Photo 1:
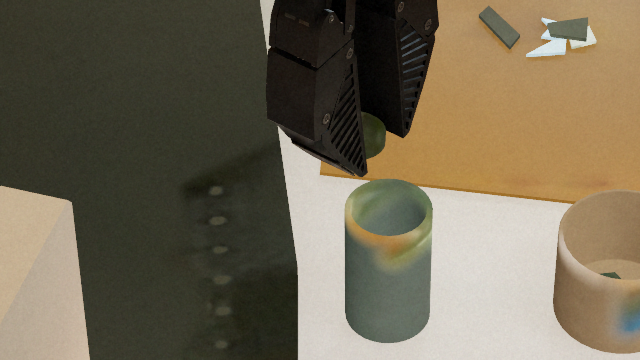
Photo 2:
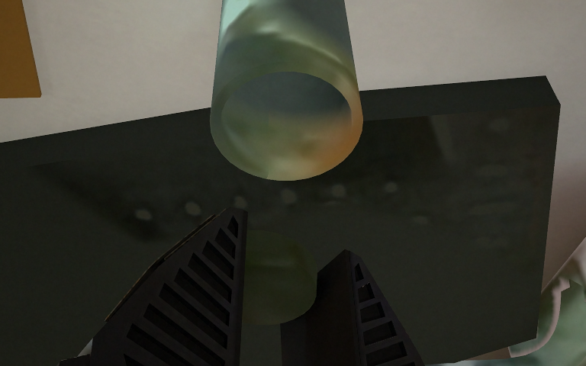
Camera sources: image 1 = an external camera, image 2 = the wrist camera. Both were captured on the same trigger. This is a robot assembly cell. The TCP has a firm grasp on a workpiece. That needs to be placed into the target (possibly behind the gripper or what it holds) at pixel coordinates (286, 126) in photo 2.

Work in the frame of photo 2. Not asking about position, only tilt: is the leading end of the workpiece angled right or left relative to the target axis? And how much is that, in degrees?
5 degrees right
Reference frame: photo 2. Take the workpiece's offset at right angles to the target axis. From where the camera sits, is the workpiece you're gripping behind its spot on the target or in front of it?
Behind
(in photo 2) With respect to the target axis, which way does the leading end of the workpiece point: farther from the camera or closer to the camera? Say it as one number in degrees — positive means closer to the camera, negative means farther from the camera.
-1
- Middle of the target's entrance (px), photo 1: (388, 208)
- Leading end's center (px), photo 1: (354, 141)
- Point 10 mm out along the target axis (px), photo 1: (388, 192)
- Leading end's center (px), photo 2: (260, 267)
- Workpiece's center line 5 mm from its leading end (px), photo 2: (258, 285)
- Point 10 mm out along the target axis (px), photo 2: (287, 153)
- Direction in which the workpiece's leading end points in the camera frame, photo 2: [0.06, -0.68, 0.73]
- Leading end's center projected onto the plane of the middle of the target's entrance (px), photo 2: (262, 171)
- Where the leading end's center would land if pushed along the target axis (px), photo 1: (354, 196)
